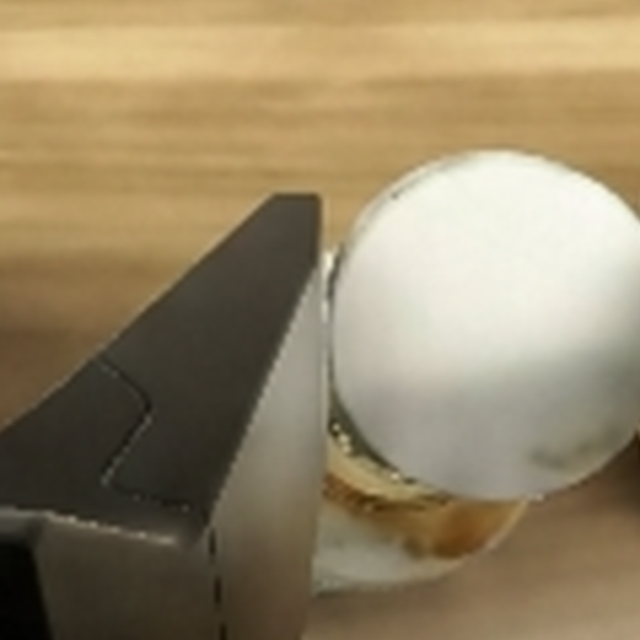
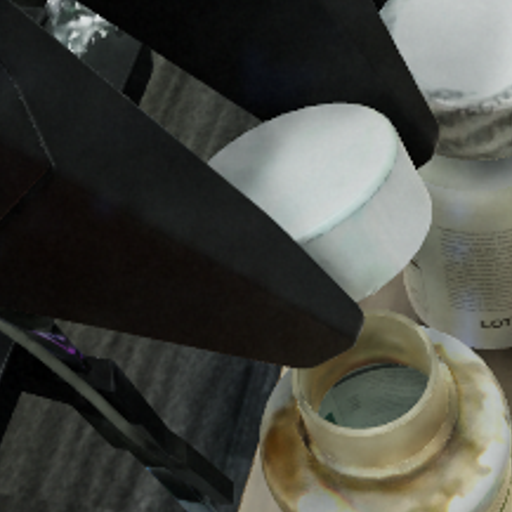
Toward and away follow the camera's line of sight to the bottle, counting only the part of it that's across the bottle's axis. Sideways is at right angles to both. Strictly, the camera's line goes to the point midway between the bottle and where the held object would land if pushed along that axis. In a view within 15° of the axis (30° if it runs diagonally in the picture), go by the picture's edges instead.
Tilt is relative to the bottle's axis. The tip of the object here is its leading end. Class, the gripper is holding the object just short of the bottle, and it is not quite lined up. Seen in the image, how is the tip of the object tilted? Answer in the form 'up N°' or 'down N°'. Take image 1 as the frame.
up 19°
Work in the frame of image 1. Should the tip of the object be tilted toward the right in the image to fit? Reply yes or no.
no
